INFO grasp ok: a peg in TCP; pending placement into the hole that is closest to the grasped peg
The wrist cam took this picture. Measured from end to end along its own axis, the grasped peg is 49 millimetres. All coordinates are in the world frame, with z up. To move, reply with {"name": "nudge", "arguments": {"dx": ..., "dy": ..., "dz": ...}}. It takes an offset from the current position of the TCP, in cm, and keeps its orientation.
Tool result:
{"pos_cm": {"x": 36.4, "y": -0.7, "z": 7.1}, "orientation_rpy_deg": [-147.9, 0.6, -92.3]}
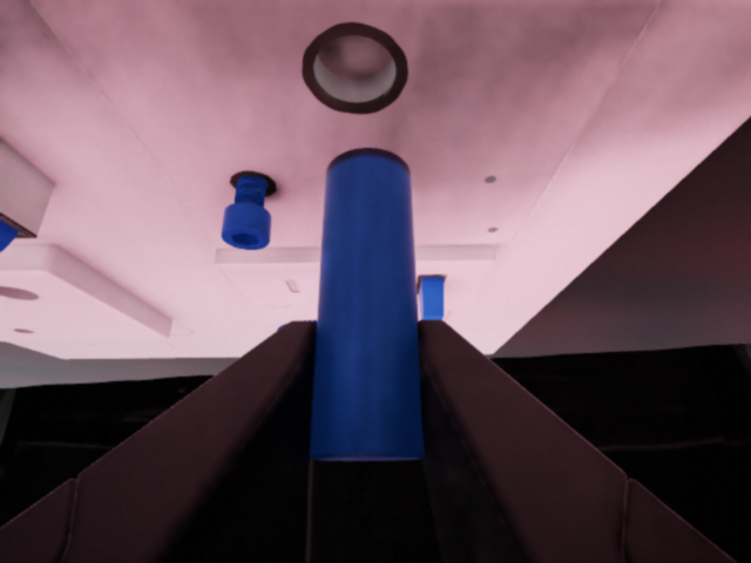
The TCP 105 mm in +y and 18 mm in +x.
{"name": "nudge", "arguments": {"dx": 1.8, "dy": 10.5, "dz": 0.0}}
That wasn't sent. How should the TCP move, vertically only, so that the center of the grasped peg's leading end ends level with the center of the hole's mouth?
{"name": "nudge", "arguments": {"dx": 0.0, "dy": 0.0, "dz": -2.4}}
